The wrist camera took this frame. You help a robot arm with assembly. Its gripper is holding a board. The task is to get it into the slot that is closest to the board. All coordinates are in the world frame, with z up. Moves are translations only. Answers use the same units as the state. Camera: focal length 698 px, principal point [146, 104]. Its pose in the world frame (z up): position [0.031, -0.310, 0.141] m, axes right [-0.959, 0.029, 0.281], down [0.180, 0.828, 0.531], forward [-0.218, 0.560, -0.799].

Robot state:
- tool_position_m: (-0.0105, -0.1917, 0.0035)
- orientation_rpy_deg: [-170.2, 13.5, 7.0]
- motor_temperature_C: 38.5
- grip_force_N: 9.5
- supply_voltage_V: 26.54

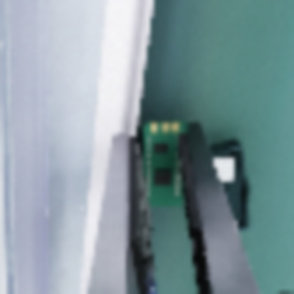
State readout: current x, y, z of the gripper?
(-0.0105, -0.1917, 0.0035)
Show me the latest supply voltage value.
26.54 V
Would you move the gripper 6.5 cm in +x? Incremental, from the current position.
(0.0650, 0.0000, 0.0000)
